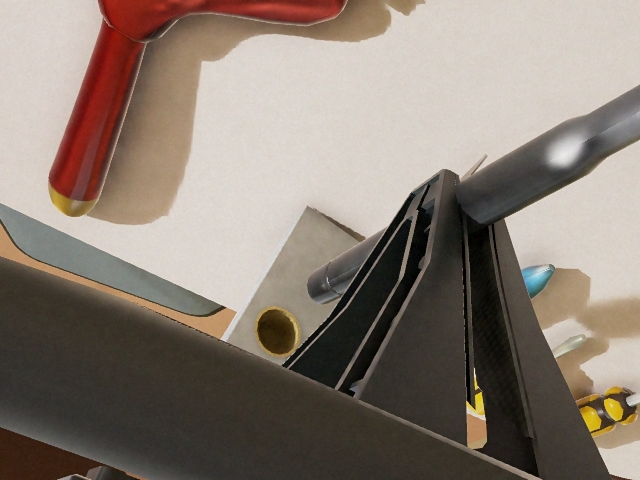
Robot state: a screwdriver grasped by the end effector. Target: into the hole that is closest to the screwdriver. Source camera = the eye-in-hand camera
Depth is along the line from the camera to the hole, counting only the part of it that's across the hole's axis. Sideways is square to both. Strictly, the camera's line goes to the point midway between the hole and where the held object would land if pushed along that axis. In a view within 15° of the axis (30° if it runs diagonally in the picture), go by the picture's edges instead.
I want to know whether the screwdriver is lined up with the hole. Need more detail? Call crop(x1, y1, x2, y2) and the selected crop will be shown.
crop(190, 170, 390, 370)
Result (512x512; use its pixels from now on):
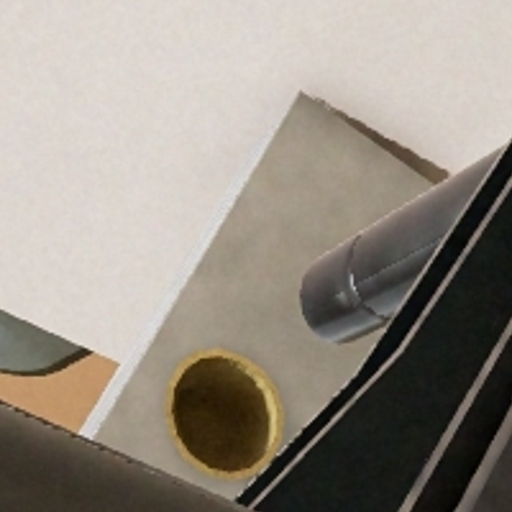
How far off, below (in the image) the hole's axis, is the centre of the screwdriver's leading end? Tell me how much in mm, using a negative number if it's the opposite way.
-0.8
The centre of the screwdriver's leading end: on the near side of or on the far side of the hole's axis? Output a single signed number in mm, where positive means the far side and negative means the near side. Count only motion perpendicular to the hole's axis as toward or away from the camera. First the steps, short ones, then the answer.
Leading end at (335, 300), hole at (224, 413)
Gap along the axis ≈ 28.8 mm
Pushed straight in, it lands at (233, 396)
Its miss has a component of 18.3 px to the far side
Scale that way ≈ 6.5 px/mm
Offset = 18.3 / 6.5 = 2.8 mm
Answer: 2.8
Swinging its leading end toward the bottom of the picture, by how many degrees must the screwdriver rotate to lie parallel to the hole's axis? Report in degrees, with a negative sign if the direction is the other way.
8
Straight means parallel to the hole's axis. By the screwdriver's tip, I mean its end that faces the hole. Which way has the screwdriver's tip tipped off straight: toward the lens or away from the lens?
Away from the lens, by 10°.
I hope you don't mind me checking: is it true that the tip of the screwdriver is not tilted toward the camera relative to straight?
Yes
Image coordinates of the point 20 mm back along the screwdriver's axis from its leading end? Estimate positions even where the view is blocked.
(417, 255)
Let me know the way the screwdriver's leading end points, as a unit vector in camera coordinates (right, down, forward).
[-0.44, 0.30, 0.85]
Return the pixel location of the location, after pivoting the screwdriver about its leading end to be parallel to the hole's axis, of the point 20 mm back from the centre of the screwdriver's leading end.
(419, 219)
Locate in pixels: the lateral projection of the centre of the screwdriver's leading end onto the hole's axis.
(326, 318)
